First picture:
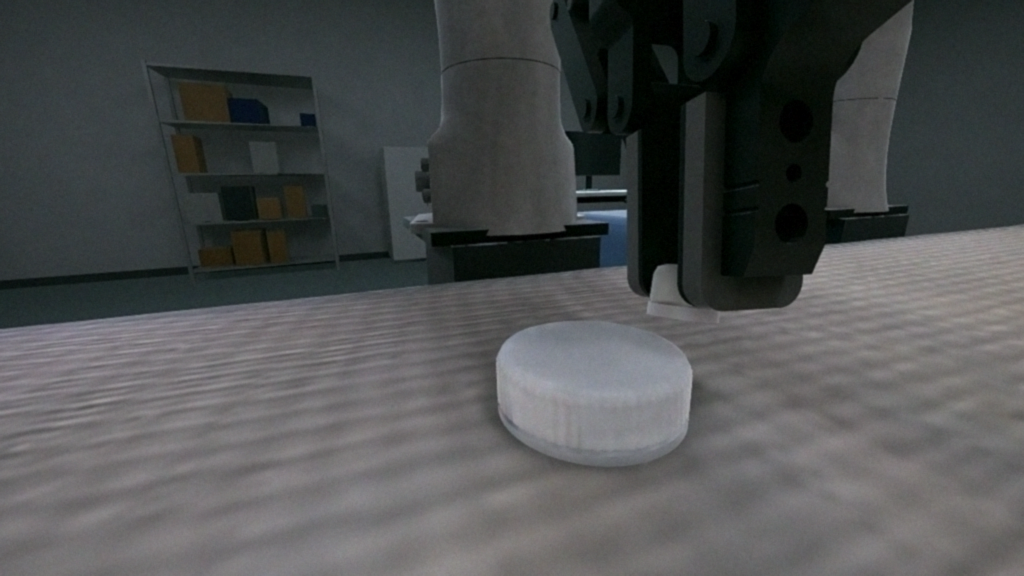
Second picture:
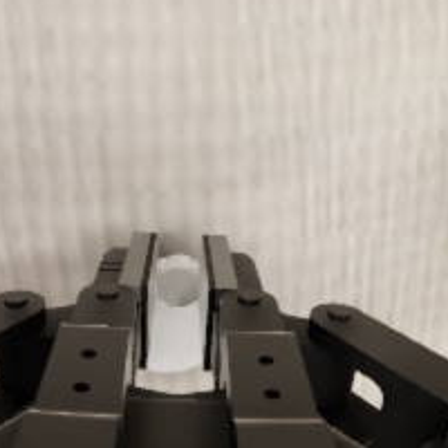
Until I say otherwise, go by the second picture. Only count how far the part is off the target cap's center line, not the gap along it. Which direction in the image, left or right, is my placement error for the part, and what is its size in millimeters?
Right, 6.1 mm

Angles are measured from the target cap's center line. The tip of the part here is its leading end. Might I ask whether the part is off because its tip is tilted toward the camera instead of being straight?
No

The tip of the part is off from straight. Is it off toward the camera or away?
away

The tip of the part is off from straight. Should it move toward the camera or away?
toward

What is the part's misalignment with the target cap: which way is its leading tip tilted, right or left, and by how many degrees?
Right, 7 degrees

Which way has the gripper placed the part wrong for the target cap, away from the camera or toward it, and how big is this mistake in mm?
Toward the camera, 19.5 mm.

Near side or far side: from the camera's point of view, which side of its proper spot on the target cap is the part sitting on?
Near side
